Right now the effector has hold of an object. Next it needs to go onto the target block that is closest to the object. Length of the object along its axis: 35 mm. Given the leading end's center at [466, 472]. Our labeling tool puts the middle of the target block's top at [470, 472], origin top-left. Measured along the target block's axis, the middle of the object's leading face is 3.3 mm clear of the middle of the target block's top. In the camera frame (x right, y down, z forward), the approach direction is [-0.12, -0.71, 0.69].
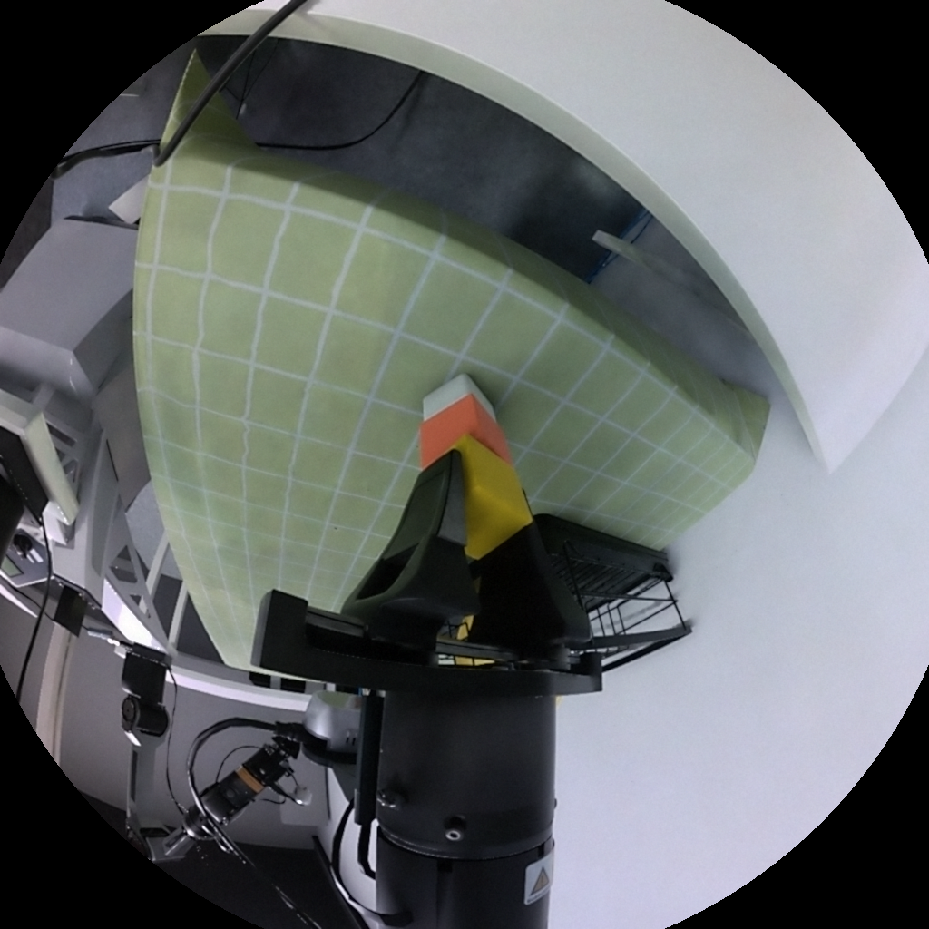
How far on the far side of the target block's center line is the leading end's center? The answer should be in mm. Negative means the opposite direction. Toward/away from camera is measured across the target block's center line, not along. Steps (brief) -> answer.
Leading end at [466, 472], target block at [470, 472]
Gap along the axis ≈ 3.3 mm
Pushed straight on, it lands at [466, 467]
Its miss has a component of 5.3 px nearer to the camera
Scale that way ≈ 1.38 px/mm
Offset = 5.3 / 1.38 = 3.8 mm
Final answer: -3.8
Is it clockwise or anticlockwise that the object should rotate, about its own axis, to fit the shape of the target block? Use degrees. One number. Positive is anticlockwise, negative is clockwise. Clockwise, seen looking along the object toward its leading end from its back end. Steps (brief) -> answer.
Across its leading end, its midline runs from [443, 492] to [491, 451]
Matched to the target block, that would run from [439, 489] to [496, 455]
So it's rolled about 12° anticlockwise
Final answer: -12
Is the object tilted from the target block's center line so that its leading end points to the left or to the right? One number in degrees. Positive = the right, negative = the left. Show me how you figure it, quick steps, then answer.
Leading end at [466, 472]
30 mm back along its center line: [476, 519]
If it were straight, that would be at [475, 523]
The difference has a component of 1.7 px to the right
At about 2.35 px/mm, that's 1.7 / 2.35 = 0.7 mm
Its back end leans asin(0.7 / 30) = 1° that way, so its leading end points to the left
Final answer: -1
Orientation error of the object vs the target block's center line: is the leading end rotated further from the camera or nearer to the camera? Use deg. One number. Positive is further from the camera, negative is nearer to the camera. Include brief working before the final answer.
If it were straight, the object would be seen about 48° from end-on
It's seen about 42° from end-on
Its back end leans 48 - 42 = 6° nearer to the camera, so its leading end points further from the camera
Final answer: 6
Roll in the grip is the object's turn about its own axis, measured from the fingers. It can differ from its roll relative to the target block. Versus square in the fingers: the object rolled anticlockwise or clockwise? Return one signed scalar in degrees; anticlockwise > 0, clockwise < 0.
-5
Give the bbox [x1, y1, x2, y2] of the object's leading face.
[417, 431, 515, 507]
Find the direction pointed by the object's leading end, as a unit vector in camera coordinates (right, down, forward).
[-0.13, -0.63, 0.76]
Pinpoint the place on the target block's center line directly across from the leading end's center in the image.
[470, 477]
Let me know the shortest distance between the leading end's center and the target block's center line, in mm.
4.1 mm
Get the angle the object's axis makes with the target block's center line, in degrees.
6°
